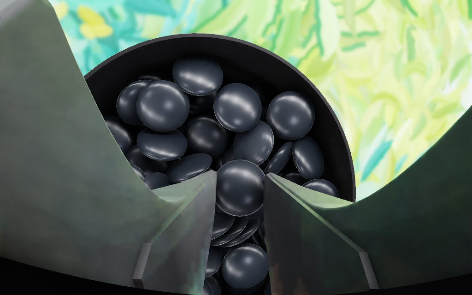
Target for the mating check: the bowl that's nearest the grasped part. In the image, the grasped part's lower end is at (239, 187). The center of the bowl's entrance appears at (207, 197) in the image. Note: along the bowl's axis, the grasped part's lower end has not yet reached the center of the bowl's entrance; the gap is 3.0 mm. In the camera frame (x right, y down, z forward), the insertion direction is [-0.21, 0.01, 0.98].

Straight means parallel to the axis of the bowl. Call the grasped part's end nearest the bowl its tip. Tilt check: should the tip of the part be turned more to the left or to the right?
left
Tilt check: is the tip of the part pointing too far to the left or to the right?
right
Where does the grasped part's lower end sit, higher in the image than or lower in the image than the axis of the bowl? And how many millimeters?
3.7 mm higher
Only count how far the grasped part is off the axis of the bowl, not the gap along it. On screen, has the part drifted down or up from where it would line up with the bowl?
Up
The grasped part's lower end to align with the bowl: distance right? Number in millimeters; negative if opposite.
-12.2
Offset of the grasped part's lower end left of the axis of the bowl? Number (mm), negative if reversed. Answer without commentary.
-12.2
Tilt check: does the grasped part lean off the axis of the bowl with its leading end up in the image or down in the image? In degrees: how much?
6 degrees down
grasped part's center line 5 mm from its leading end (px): (240, 187)
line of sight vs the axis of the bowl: 11 degrees
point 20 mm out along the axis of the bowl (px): (215, 205)
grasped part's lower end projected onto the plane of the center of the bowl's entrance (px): (238, 186)
